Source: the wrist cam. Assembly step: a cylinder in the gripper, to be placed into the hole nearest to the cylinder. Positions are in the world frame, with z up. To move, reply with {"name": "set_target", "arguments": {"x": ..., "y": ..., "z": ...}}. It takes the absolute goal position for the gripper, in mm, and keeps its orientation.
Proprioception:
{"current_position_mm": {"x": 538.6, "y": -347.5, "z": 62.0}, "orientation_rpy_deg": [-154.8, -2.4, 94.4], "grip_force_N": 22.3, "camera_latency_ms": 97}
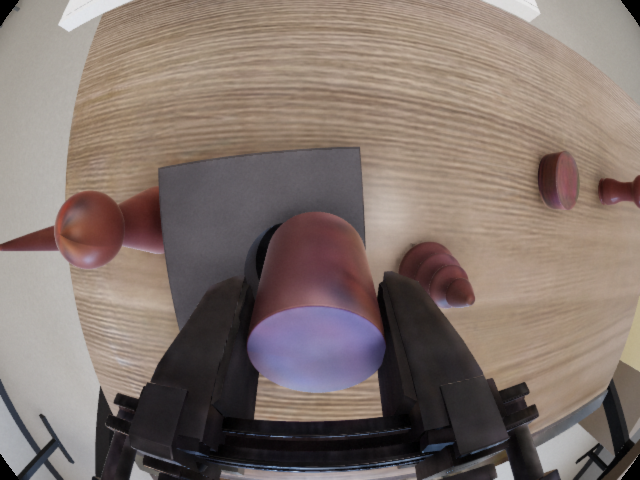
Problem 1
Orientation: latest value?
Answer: [-154.8, -2.4, 94.4]
